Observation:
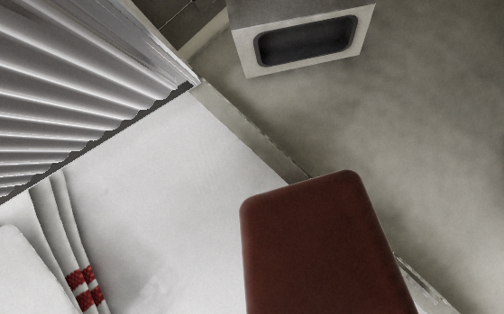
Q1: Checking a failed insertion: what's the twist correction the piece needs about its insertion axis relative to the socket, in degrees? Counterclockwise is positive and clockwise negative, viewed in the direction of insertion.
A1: -5.8°
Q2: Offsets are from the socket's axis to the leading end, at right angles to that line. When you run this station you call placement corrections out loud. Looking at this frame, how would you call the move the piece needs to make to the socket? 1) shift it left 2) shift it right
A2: 2
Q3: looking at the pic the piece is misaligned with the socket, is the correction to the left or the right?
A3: to the right
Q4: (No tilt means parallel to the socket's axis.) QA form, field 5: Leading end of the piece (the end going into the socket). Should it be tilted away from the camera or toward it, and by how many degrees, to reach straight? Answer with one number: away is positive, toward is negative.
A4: -16.9°
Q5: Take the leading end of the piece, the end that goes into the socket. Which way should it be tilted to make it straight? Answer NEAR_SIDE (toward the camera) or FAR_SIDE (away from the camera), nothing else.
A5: NEAR_SIDE
